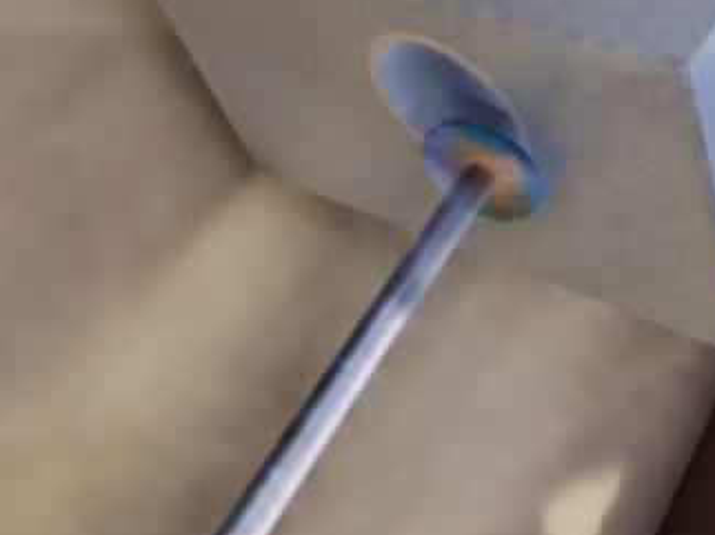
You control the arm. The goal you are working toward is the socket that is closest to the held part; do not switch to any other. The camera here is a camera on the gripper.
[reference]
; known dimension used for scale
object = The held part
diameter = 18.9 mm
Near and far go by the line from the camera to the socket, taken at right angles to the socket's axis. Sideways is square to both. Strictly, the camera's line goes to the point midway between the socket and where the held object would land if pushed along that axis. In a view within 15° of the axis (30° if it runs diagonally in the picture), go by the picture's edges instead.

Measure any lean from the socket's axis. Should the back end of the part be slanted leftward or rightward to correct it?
It should be slanted leftward.

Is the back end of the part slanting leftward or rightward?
It slants rightward.

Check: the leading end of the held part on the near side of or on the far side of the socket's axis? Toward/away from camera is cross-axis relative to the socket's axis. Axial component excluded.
far side

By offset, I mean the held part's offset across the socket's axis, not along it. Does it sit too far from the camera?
Yes.
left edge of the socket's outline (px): [380, 52]

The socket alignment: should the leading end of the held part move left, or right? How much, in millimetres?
left, 9.2 mm

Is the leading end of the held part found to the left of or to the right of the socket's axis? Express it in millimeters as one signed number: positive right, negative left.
+9.2
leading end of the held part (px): [485, 166]
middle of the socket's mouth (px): [447, 108]

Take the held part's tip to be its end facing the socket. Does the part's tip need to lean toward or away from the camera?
It needs to lean toward the camera.

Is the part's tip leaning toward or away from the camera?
It's leaning away from the camera.
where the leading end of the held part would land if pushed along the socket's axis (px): [495, 154]
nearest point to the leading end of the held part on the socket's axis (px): [438, 120]
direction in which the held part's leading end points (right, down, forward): [0.44, -0.68, 0.58]
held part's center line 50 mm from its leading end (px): [290, 461]
